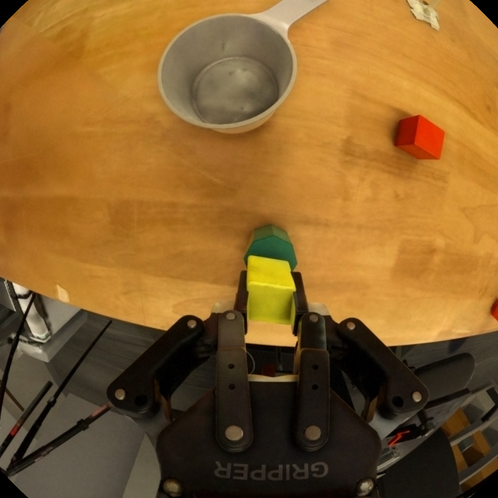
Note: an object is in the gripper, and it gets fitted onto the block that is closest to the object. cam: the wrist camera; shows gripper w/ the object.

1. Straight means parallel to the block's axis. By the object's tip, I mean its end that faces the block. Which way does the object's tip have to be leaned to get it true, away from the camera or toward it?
Away
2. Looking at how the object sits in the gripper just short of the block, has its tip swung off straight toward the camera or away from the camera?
Its tip has swung 5° toward the camera.
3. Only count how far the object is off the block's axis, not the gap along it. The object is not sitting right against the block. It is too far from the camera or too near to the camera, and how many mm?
Too far from the camera, by 7.2 mm.
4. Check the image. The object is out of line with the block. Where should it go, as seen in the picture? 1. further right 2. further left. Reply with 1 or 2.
1
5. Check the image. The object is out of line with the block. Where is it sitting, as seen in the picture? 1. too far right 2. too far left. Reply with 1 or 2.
2
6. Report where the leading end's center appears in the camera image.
x=268, y=275
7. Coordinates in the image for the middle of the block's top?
x=270, y=261
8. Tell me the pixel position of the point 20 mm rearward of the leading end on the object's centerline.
x=269, y=292
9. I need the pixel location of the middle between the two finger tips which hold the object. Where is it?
x=270, y=282
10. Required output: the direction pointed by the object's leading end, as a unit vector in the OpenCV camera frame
[0.03, -0.41, 0.91]
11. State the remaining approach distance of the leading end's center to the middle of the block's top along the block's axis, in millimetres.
8.5 mm
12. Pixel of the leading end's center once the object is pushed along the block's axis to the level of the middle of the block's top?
x=267, y=270
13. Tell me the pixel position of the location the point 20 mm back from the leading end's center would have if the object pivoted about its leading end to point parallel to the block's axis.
x=269, y=289
